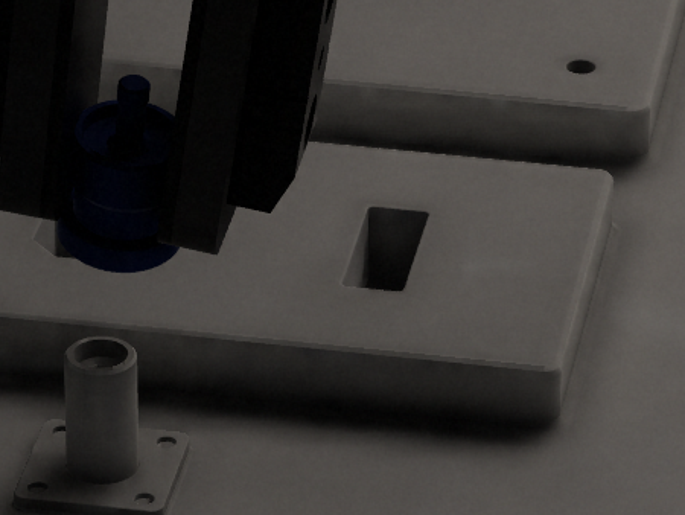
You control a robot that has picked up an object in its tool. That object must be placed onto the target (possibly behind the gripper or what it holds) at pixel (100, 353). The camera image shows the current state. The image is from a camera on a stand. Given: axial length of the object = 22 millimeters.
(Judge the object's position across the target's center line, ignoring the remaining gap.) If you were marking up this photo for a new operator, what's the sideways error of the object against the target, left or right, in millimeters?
Right, 2.3 mm

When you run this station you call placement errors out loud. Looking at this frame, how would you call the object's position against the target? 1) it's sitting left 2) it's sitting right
2

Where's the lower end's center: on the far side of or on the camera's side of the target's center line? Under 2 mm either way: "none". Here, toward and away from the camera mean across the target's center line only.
far side

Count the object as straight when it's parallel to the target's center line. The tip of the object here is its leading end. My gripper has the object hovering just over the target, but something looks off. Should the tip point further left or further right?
Further right.

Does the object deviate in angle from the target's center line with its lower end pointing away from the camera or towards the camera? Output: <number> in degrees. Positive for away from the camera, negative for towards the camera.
9

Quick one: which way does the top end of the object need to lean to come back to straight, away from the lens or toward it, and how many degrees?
Away from the lens, 9°
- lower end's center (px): [119, 235]
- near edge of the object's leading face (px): [119, 275]
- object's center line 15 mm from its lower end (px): [129, 130]
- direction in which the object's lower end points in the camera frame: [-0.12, 0.76, 0.64]
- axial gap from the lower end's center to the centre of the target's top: 13.8 mm
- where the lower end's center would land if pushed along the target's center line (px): [120, 340]
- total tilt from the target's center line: 10°
